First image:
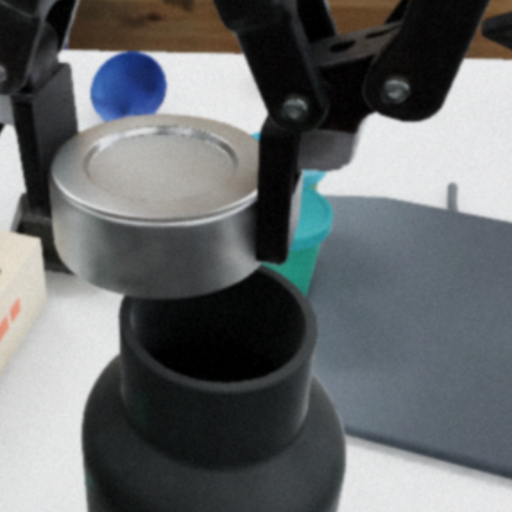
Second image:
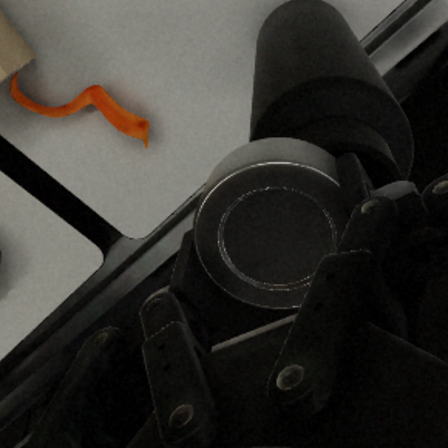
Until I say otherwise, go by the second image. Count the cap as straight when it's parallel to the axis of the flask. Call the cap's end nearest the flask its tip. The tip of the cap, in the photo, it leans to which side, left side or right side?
right

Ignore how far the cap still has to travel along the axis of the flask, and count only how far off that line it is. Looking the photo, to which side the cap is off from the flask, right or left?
Left

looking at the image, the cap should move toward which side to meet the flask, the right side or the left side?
the right side

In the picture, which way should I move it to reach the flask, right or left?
right

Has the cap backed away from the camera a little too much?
No

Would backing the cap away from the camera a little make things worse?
No

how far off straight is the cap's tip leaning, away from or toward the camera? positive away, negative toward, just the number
+2°

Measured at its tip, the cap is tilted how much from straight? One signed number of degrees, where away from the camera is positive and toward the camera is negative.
+2°

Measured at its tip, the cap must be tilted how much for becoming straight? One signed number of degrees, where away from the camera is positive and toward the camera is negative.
-2°
